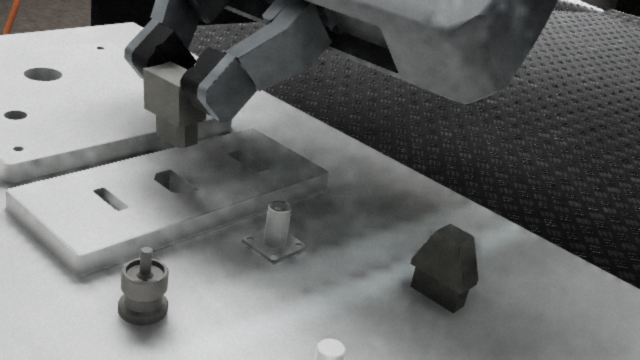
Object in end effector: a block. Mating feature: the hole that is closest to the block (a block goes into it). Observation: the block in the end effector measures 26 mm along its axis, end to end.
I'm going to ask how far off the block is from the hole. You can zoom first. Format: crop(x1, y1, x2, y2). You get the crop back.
crop(80, 60, 270, 250)
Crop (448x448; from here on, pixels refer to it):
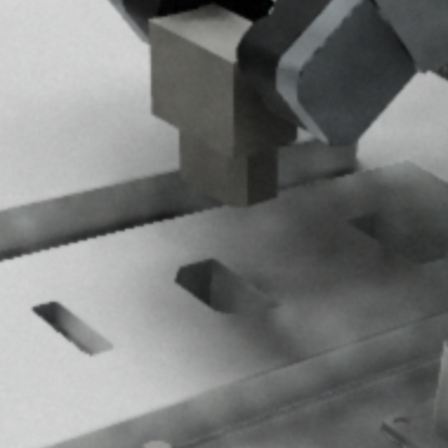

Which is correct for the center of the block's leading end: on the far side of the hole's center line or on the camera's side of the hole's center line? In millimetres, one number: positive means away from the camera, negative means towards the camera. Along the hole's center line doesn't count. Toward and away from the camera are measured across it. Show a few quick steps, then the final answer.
Leading end at (224, 184), hole at (221, 288)
Gap along the axis ≈ 16.9 mm
Pushed straight in, it lands at (217, 278)
Its miss has a component of 9.6 px away from the camera
Scale that way ≈ 2.94 px/mm
Offset = 9.6 / 2.94 = 3.3 mm
Final answer: +3.3

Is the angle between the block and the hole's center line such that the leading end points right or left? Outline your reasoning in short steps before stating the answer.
Leading end at (224, 184)
20 mm back along its center line: (223, 67)
If it were straight, that would be at (233, 67)
The difference has a component of 10.2 px left
At about 6.66 px/mm, that's 10.2 / 6.66 = 1.5 mm
Its top leans asin(1.5 / 20) = 4° that way, so its leading end points right
Final answer: Right

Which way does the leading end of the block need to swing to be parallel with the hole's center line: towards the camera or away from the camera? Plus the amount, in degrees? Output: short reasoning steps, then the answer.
Leading end at (224, 184)
20 mm back along its center line: (223, 67)
If it were straight, that would be at (233, 67)
The difference has a component of 1.0 px towards the camera
At about 2.41 px/mm, that's 1.0 / 2.41 = 0.4 mm
Its top leans asin(0.4 / 20) = 1° that way, so its leading end points away from the camera
Final answer: Towards, 1°
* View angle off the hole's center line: 61°
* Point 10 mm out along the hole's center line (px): (226, 233)
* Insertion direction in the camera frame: [-0.16, 0.88, 0.45]
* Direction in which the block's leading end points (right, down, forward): [-0.09, 0.87, 0.49]
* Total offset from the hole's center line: 3.4 mm
